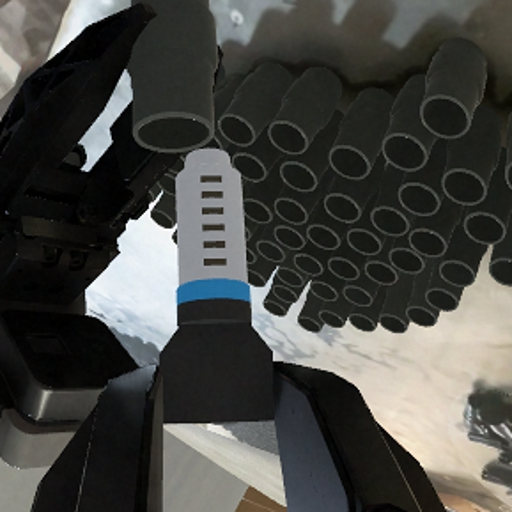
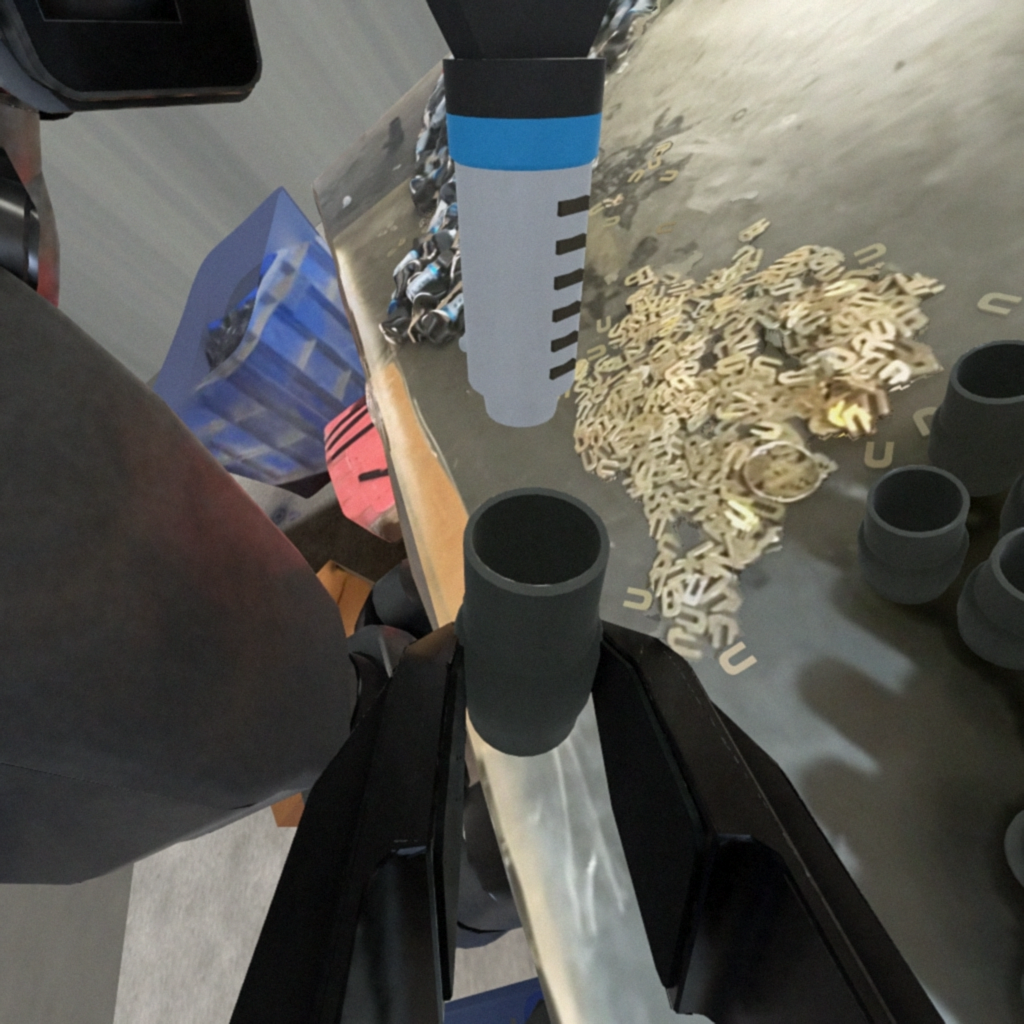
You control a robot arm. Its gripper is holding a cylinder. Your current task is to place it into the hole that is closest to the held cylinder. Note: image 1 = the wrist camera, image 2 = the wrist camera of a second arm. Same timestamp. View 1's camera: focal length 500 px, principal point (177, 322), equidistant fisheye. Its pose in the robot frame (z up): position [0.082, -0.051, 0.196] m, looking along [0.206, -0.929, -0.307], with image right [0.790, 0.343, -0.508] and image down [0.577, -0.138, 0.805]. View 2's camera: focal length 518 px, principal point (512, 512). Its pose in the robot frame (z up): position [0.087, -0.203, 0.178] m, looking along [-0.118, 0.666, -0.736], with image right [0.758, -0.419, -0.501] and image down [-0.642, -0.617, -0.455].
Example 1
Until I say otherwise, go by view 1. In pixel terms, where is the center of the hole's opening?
(173, 135)
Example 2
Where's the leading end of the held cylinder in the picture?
(207, 158)
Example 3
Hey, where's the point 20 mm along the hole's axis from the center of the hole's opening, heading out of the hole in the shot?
(175, 207)
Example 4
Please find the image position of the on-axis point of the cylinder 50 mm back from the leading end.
(216, 383)
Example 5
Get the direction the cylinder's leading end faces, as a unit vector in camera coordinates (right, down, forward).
[-0.02, -0.99, 0.16]
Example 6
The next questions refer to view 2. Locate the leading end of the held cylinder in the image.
(521, 408)
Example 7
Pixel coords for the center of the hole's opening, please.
(537, 533)
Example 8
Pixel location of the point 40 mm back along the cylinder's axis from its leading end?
(524, 29)
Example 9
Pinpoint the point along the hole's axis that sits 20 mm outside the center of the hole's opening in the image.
(545, 410)
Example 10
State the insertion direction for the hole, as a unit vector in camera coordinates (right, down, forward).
[-0.02, 0.74, 0.67]
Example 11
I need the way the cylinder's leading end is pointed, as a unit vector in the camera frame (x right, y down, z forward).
[0.00, 0.75, 0.67]
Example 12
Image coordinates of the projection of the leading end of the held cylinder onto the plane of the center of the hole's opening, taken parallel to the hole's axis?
(518, 476)
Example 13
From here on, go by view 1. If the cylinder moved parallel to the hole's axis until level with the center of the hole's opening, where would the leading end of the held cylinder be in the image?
(204, 112)
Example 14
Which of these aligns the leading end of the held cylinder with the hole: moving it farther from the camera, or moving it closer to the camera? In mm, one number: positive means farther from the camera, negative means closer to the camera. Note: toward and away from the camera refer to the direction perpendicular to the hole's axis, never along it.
+11
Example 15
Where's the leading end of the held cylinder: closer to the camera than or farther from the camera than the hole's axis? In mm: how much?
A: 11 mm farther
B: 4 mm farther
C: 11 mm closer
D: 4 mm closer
C
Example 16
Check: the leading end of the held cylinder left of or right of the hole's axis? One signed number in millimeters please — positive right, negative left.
+8
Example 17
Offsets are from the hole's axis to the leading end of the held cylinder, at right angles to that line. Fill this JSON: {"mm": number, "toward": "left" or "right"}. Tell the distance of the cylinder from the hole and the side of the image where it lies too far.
{"mm": 8, "toward": "right"}
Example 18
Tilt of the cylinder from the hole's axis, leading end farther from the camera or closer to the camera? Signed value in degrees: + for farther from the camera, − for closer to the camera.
+1
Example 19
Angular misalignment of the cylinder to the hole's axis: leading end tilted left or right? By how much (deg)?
0 deg
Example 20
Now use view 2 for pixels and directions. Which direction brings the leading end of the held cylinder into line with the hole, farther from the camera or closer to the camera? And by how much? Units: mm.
closer, 13 mm
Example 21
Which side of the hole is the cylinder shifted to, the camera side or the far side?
The far side, 13 mm.
